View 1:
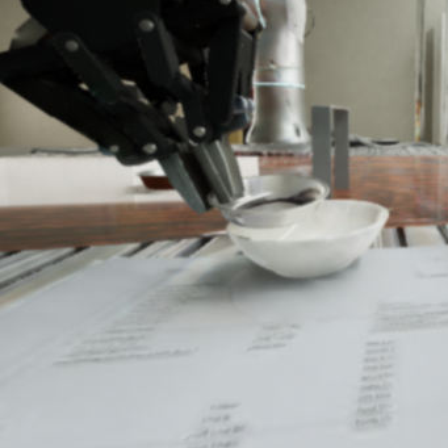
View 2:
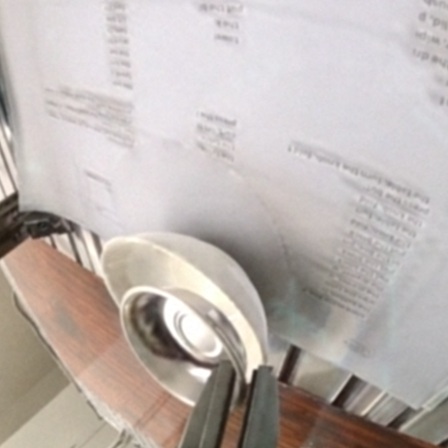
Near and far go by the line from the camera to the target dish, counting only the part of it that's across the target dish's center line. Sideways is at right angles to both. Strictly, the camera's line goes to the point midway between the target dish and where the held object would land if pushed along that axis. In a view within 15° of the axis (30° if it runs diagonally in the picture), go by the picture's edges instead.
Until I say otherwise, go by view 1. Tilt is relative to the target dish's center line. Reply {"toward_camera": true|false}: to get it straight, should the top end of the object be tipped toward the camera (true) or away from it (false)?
{"toward_camera": false}

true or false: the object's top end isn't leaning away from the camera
true

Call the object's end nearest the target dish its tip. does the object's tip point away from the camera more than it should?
yes

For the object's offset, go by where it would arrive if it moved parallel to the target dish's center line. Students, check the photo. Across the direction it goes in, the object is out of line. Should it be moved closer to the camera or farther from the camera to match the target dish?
Farther

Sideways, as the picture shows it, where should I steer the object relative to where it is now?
Further right

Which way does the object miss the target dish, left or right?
left
